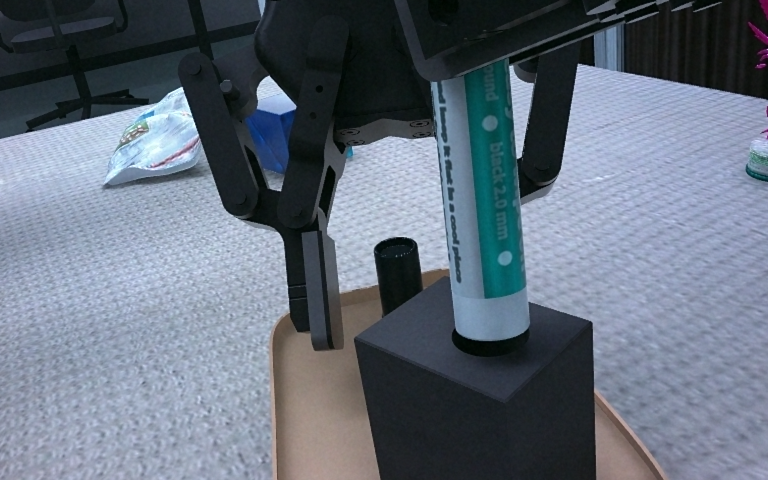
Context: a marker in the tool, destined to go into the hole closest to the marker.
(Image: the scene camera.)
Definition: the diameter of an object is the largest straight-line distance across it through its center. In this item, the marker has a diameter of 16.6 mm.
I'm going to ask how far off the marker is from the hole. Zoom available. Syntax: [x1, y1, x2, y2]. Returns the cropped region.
[240, 60, 610, 430]
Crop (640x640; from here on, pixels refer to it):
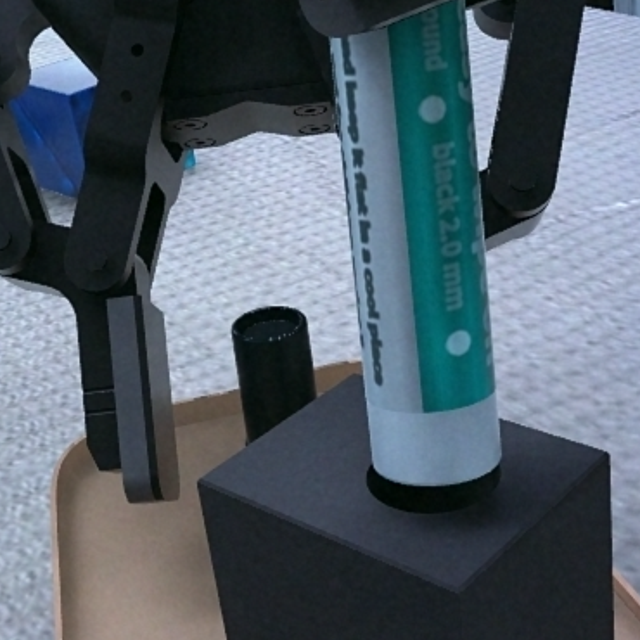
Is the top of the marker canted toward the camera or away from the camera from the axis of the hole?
away
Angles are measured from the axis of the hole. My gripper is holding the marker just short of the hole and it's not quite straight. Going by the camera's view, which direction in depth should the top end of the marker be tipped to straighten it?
Toward the camera
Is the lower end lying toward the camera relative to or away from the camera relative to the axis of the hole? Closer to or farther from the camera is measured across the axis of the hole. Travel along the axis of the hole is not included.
toward
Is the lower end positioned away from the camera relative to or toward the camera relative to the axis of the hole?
toward
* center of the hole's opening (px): (432, 474)
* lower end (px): (436, 461)
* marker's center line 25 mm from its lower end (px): (420, 276)
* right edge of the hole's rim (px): (500, 469)
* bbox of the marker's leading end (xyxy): [373, 437, 501, 487]
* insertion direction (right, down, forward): [0.14, 0.89, 0.43]
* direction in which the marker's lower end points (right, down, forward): [0.12, 0.96, 0.26]
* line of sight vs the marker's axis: 67 degrees
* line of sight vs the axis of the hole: 56 degrees
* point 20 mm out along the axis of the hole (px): (420, 343)
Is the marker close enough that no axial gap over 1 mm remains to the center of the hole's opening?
no
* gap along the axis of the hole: 4.9 mm
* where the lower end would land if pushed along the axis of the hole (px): (439, 492)
